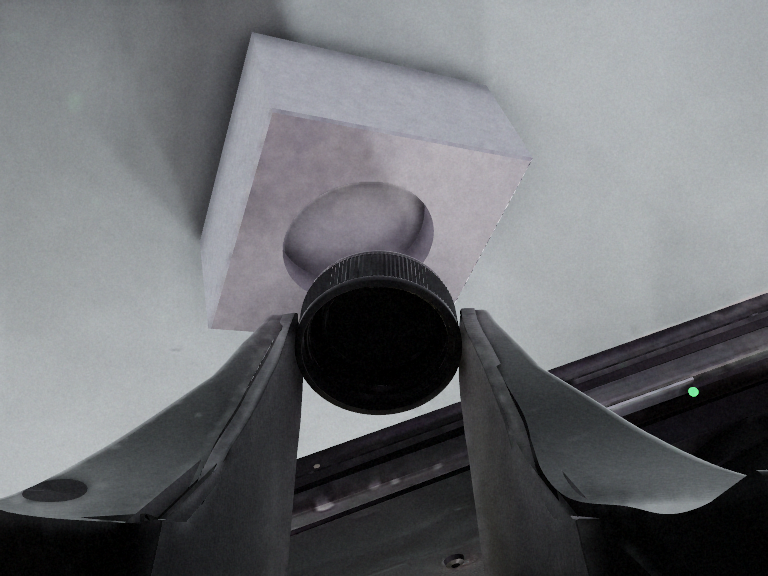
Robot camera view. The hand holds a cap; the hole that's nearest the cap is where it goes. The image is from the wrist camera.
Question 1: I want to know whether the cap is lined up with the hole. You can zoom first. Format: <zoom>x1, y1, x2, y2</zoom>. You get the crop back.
<zoom>120, 120, 460, 460</zoom>
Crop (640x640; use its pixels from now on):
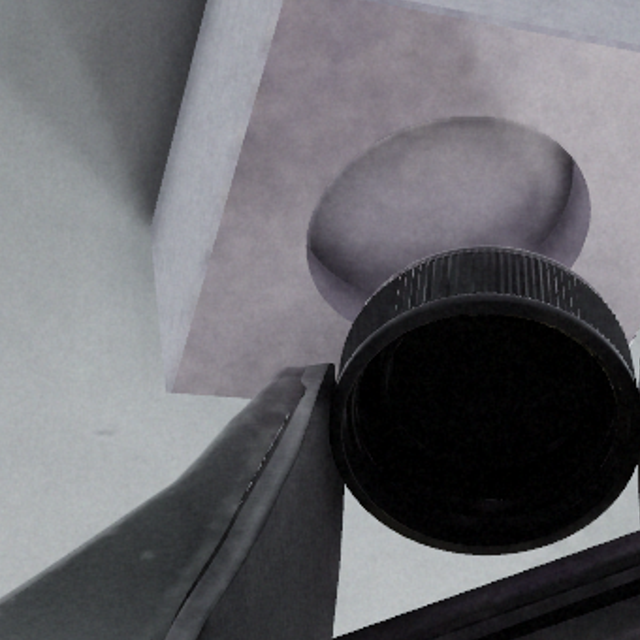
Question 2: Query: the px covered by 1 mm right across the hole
9.0
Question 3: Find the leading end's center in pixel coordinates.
[486, 363]
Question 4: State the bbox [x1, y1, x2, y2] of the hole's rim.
[306, 116, 590, 340]
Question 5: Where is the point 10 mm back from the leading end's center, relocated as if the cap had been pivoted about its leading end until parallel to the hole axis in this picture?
[509, 435]
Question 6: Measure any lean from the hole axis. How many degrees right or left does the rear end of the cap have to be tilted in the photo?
10° right.
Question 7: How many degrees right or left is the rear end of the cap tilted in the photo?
10° left.
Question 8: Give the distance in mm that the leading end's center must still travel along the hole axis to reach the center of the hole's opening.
18.7 mm
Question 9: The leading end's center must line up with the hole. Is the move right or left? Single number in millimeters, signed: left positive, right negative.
-0.5
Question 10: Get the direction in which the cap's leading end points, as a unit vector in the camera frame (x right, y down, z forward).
[-0.01, -0.52, 0.85]
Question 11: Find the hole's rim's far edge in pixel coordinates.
[481, 331]
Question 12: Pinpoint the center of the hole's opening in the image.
[450, 235]
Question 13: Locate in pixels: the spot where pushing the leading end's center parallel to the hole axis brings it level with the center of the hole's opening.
[449, 246]
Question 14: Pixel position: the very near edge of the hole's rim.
[415, 124]
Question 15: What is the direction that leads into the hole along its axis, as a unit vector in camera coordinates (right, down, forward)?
[-0.23, -0.68, 0.70]
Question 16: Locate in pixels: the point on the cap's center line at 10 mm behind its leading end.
[486, 420]
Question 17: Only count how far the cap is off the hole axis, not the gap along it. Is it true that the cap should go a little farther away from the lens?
No
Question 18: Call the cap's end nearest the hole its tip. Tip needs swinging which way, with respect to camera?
Toward the camera.
